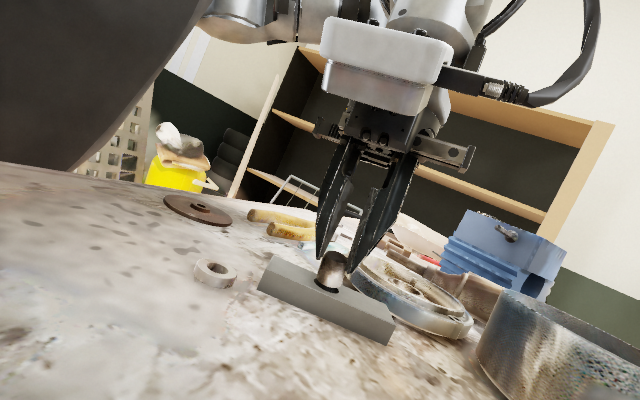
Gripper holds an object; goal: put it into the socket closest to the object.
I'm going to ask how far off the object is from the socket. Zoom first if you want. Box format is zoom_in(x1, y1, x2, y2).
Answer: zoom_in(280, 210, 380, 310)
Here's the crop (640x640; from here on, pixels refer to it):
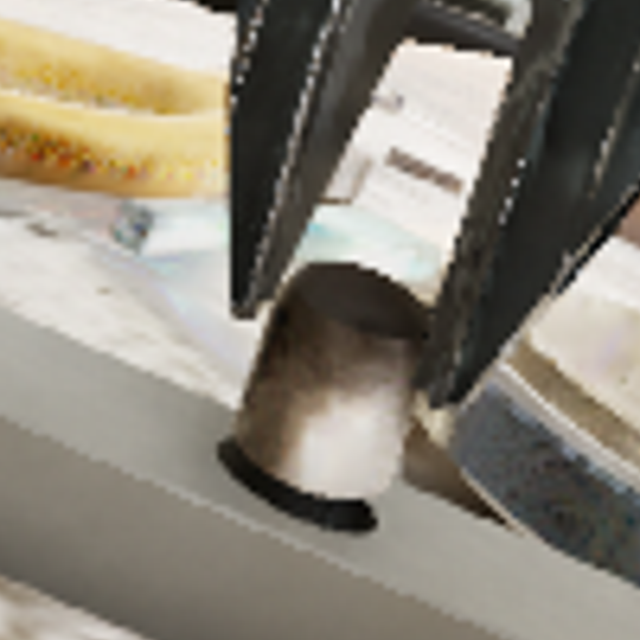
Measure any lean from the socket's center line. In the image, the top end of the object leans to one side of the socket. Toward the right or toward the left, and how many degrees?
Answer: Toward the left, 5°
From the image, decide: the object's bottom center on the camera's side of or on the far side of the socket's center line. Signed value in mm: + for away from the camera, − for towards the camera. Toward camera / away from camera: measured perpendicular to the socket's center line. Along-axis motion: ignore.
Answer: 1
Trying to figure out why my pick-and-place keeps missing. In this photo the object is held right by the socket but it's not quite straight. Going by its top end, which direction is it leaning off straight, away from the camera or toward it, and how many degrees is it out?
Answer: Toward the camera, 10°
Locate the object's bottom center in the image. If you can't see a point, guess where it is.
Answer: [312, 447]
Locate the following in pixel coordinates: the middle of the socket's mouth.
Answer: [296, 483]
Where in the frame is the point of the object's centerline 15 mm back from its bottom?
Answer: [359, 312]
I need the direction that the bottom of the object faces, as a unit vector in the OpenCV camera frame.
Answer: [-0.29, 0.93, 0.24]
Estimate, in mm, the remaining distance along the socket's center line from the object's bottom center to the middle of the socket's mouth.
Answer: 4 mm
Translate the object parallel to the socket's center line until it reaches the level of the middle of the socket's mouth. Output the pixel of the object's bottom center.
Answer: [297, 480]
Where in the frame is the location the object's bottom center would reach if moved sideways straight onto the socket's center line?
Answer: [311, 450]
